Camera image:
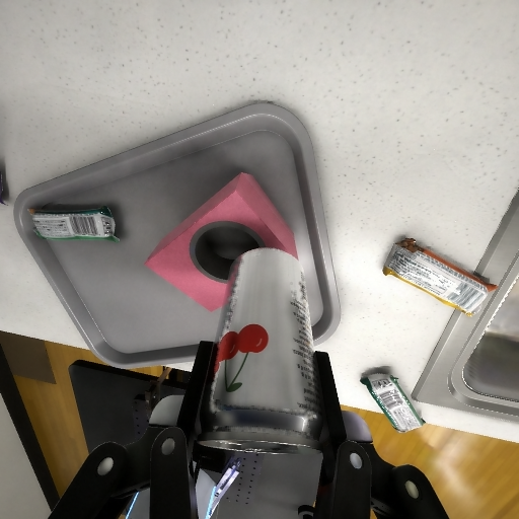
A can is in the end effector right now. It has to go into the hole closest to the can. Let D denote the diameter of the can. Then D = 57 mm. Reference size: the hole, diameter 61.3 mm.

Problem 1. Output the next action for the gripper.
Tilt the can's tail end 7° toward the camera, pivoting on its leading end. Shift the can 33.7 mm left and 12.3 mm away from the camera. Then guide it straight in.
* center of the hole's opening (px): (228, 256)
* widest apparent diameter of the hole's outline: 67 px
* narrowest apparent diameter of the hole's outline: 53 px
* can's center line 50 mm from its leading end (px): (264, 328)
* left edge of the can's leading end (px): (236, 265)
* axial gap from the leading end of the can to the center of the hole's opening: 27.5 mm
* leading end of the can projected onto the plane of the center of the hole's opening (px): (266, 249)
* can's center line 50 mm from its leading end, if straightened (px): (266, 323)
